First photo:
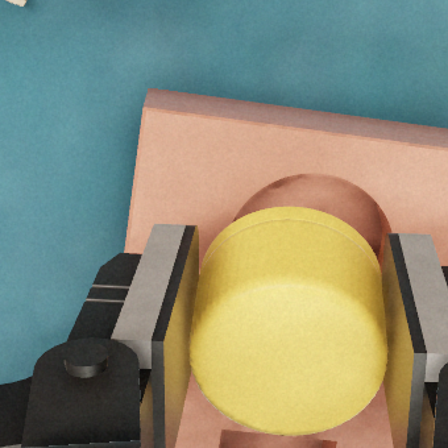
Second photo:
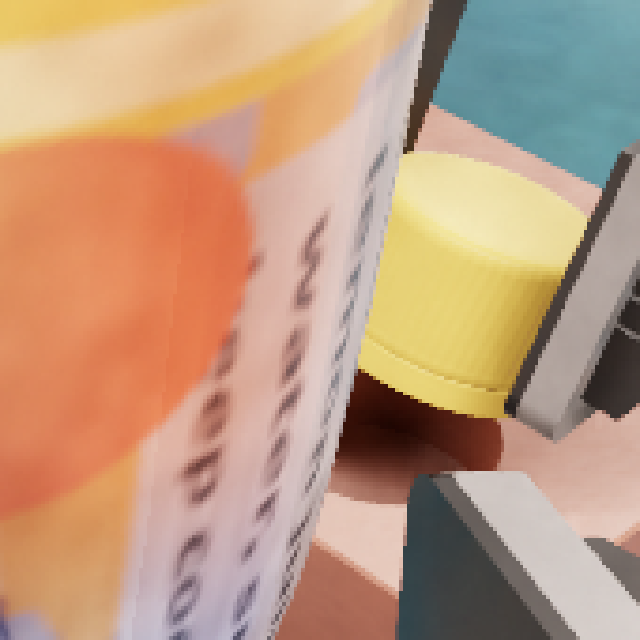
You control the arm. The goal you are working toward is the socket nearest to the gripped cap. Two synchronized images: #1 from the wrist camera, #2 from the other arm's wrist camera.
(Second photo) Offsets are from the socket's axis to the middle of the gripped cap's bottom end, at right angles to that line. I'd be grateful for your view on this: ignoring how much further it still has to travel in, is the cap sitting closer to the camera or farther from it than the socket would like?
closer

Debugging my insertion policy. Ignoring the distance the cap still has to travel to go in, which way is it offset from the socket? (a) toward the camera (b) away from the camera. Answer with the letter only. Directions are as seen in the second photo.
a

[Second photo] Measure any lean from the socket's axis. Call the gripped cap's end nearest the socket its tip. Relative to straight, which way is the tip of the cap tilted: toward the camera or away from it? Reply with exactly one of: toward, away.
toward

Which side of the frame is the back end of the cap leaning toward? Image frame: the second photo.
Right

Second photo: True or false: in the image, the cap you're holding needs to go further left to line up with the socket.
True

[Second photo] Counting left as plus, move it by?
4.6 mm
